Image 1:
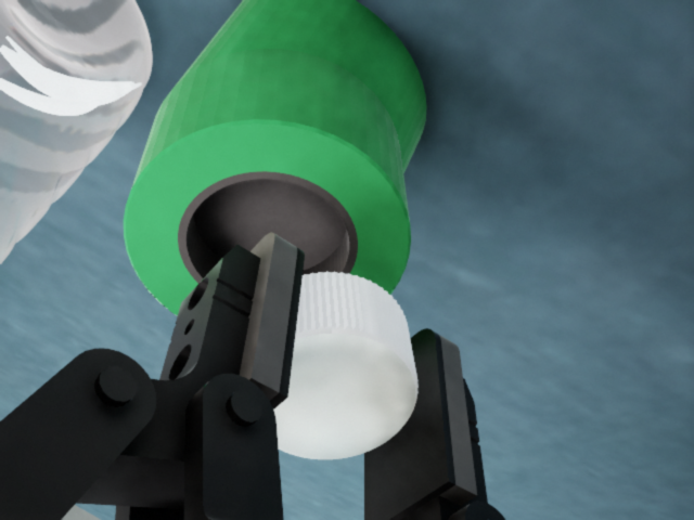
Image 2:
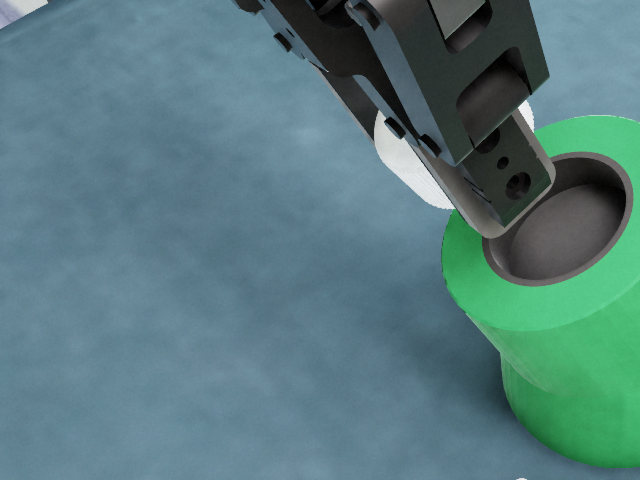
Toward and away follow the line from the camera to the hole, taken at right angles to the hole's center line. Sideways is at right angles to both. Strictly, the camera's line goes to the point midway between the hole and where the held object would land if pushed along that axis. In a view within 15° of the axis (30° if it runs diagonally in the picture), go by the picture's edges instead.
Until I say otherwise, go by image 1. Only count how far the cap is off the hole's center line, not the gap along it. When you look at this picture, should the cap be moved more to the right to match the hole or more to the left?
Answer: left
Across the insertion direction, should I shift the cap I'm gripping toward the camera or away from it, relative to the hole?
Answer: I should shift it toward the camera.
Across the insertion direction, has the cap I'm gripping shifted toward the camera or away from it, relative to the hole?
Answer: It has shifted away from the camera.
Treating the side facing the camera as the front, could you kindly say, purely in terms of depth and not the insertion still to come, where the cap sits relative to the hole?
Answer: Behind it
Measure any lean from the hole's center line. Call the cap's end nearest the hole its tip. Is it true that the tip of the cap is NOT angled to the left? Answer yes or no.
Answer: no
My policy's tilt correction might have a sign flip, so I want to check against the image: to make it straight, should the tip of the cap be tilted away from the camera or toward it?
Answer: The tip should be tilted toward the camera.
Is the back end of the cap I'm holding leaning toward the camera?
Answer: Yes.
